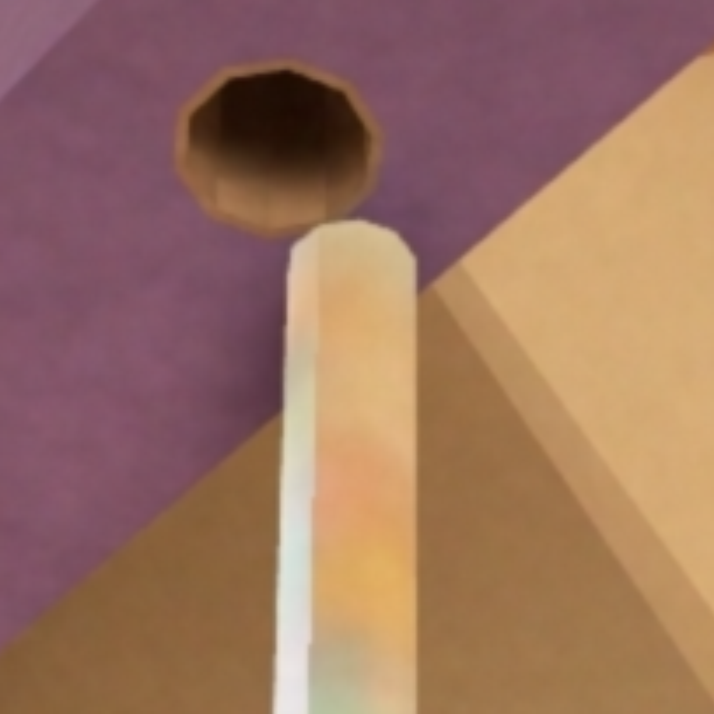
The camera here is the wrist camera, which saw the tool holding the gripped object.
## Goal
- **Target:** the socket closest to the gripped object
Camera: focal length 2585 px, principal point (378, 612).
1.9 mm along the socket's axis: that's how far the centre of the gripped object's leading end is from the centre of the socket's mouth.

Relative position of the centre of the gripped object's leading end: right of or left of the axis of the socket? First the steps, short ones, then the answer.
Leading end at (351, 244), socket at (278, 150)
Gap along the axis ≈ 1.9 mm
Pushed straight in, it lands at (351, 223)
Its miss has a component of 73.4 px right
Scale that way ≈ 19.56 px/mm
Offset = 73.4 / 19.56 = 3.8 mm
Final answer: right

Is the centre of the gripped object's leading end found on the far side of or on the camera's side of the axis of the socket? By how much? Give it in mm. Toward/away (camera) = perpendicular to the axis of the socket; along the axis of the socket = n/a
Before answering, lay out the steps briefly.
Leading end at (351, 244), socket at (278, 150)
Gap along the axis ≈ 1.9 mm
Pushed straight in, it lands at (351, 223)
Its miss has a component of 71.7 px away from the camera
Scale that way ≈ 16.36 px/mm
Offset = 71.7 / 16.36 = 4.4 mm
Final answer: 4.4 mm to the far side

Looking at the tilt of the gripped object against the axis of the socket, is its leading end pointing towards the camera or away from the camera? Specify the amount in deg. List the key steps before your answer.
Leading end at (351, 244)
20 mm back along its center line: (347, 544)
If it were straight, that would be at (356, 502)
The difference has a component of 45.6 px away from the camera
At about 16.22 px/mm, that's 45.6 / 16.22 = 2.8 mm
Its rear end leans asin(2.8 / 20) = 8° that way, so its leading end points towards the camera
Final answer: 8° towards
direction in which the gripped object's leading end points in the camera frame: [0.00, -0.79, 0.62]
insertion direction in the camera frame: [-0.02, -0.69, 0.72]
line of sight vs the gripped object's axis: 44°
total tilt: 8°
